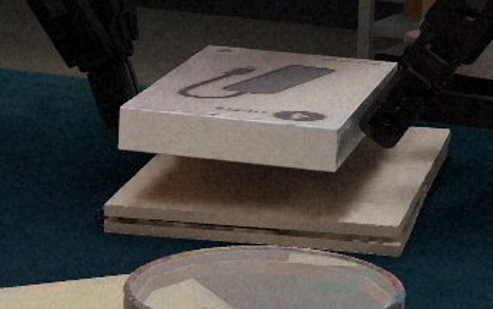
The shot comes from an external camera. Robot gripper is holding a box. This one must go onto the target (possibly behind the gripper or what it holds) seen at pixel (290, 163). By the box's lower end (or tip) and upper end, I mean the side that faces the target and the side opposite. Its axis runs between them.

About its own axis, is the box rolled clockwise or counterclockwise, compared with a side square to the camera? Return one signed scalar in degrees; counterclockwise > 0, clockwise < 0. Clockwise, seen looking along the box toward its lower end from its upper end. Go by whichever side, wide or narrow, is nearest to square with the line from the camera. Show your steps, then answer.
Across its lower end, its midline runs from (166, 112) to (368, 132)
Square to the camera, that would run from (163, 116) to (369, 128)
So it's rolled about 11° clockwise
Answer: -11

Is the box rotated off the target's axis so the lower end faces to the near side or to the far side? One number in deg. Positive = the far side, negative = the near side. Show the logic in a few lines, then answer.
If it were straight, the box would be seen about 77° from end-on
It's seen about 78° from end-on
Its upper end leans 78 - 77 = 1° to the far side, so its lower end points to the near side
Answer: -1

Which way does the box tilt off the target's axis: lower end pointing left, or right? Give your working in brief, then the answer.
Lower end at (266, 122)
20 mm back along its center line: (268, 85)
If it were straight, that would be at (266, 85)
The difference has a component of 1.5 px right
At about 1.89 px/mm, that's 1.5 / 1.89 = 0.8 mm
Its upper end leans asin(0.8 / 20) = 2° that way, so its lower end points left
Answer: left

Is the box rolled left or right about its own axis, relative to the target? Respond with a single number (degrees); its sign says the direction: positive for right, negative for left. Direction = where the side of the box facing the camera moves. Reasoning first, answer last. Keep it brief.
Across its lower end, its midline runs from (166, 112) to (368, 132)
Matched to the target, that would run from (166, 112) to (368, 132)
So it's rolled about 0°
Answer: 0

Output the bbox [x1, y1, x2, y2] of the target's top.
[103, 112, 452, 226]

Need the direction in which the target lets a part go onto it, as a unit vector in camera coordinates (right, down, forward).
[-0.01, 0.95, 0.30]

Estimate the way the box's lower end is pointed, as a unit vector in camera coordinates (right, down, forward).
[-0.05, 0.96, 0.29]

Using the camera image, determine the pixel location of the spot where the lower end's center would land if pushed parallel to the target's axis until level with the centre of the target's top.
(265, 167)
